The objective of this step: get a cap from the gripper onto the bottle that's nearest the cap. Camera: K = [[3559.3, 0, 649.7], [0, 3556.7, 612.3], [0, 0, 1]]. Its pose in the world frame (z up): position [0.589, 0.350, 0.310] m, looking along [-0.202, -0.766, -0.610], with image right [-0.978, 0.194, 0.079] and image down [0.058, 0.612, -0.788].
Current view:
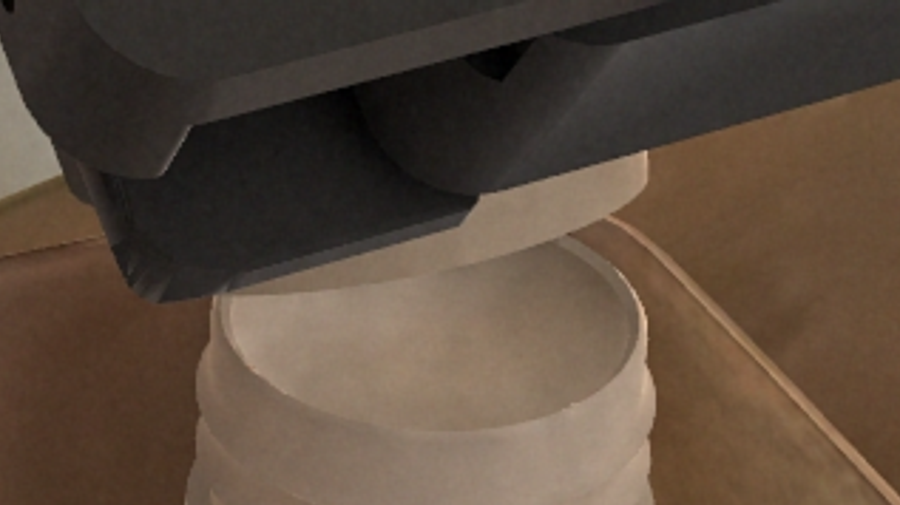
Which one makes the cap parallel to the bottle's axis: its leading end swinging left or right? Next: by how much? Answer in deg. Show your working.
Leading end at [389, 217]
10 mm back along its center line: [365, 91]
If it were straight, that would be at [393, 104]
The difference has a component of 29.6 px left
At about 13.19 px/mm, that's 29.6 / 13.19 = 2.2 mm
Its tail end leans asin(2.2 / 10) = 13° that way, so its leading end points right
Final answer: left, 13 degrees

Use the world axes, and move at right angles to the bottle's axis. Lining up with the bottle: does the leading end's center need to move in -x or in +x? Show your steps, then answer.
Move right ≈ 3.6 mm, along [-0.99, 0.17, 0.00]
Move away from the camera ≈ 0.8 mm, along [-0.17, -0.99, 0.00]
x: 3.6 × -0.99 + 0.8 × -0.17 = -3.7 mm
Final answer: -x

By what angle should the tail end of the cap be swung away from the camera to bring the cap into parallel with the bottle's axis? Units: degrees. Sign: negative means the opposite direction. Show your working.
If it were straight, the cap would be seen about 58° from end-on
It's seen about 77° from end-on
Its tail end leans 77 - 58 = 19° away from the camera, so its leading end points towards the camera
Final answer: -19

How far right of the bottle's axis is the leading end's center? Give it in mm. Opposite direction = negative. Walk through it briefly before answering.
Leading end at [389, 217], bottle at [431, 311]
Gap along the axis ≈ 9.0 mm
Pushed straight on, it lands at [385, 315]
Its miss has a component of 45.7 px left
Scale that way ≈ 12.68 px/mm
Offset = 45.7 / 12.68 = 3.6 mm
Final answer: -3.6

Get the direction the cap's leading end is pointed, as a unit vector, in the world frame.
[-0.17, 0.34, -0.93]

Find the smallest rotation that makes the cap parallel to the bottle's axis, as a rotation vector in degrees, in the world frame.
[-20, -10, 0]

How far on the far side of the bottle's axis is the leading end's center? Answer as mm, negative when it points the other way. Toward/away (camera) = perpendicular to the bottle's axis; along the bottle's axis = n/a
-0.8

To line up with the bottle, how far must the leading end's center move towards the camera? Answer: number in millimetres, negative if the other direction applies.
-0.8
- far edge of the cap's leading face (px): [411, 157]
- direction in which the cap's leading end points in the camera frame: [0.16, 0.93, 0.34]
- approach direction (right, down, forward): [-0.08, 0.79, 0.61]
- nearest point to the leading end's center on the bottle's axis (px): [436, 213]
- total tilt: 22 degrees
